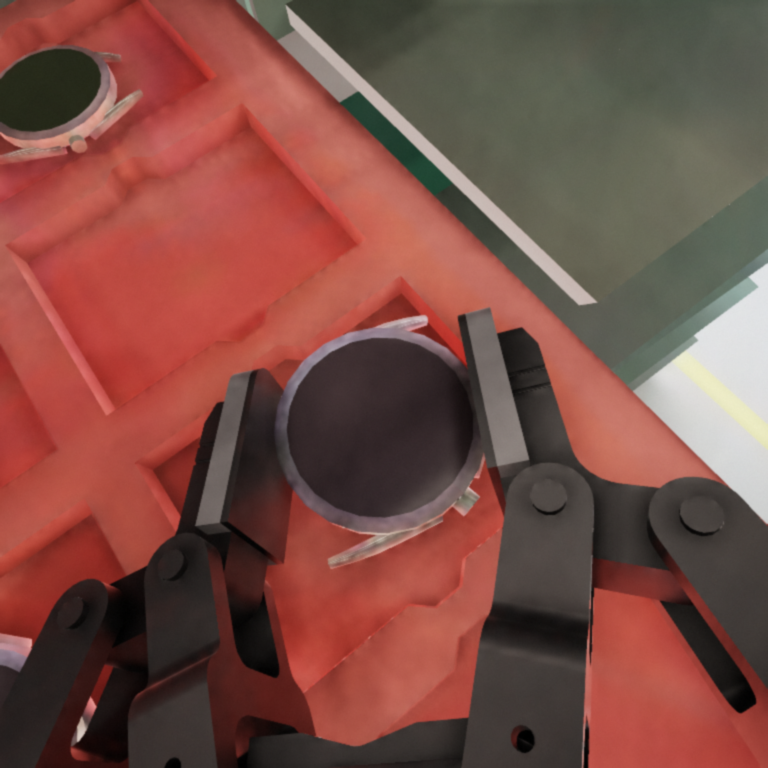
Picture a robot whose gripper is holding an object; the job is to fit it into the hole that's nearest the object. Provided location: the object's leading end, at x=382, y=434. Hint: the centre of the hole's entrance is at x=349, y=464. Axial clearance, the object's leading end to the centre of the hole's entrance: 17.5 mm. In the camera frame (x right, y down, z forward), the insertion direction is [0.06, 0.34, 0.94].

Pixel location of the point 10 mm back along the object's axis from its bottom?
x=379, y=422
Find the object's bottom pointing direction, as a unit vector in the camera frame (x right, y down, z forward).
[0.06, 0.35, 0.93]
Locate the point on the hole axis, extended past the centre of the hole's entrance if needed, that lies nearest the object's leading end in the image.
x=340, y=449
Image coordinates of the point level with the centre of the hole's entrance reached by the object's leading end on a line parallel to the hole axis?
x=386, y=451
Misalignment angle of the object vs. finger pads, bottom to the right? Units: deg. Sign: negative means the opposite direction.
-13
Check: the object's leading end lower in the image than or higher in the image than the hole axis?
higher
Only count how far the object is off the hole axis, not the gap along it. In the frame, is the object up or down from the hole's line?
It's up from the line in the frame.
